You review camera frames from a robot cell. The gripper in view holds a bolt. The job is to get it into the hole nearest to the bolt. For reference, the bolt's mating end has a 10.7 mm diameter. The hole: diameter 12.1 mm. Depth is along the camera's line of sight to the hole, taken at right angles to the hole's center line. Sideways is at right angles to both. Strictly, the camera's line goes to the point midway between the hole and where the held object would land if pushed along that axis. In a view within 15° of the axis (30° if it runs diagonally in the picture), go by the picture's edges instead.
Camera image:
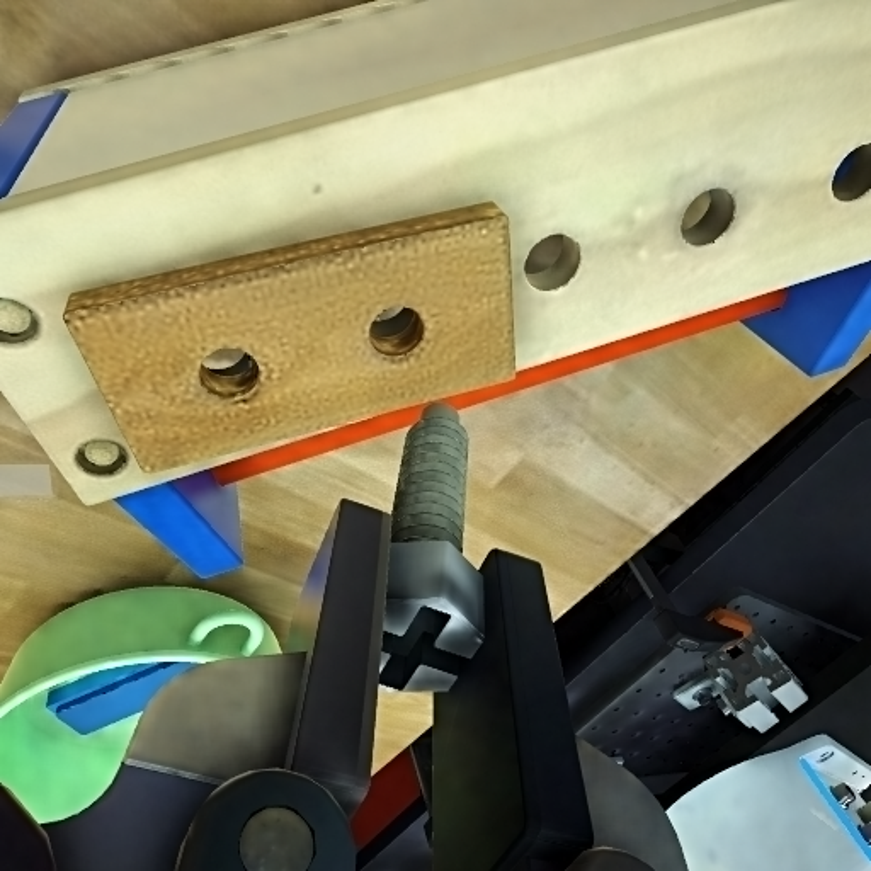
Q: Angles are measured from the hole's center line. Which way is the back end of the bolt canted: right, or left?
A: It's canted left.

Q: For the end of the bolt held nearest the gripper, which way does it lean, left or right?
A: left

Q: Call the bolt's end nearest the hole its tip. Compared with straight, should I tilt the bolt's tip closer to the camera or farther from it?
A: Closer to the camera.

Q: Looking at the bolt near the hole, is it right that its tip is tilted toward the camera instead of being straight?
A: No
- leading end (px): [440, 418]
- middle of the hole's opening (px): [397, 332]
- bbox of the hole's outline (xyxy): [369, 307, 423, 357]
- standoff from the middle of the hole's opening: 33.0 mm
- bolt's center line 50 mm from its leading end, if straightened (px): [547, 644]
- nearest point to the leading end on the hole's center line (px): [438, 420]
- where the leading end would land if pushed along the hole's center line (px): [398, 330]
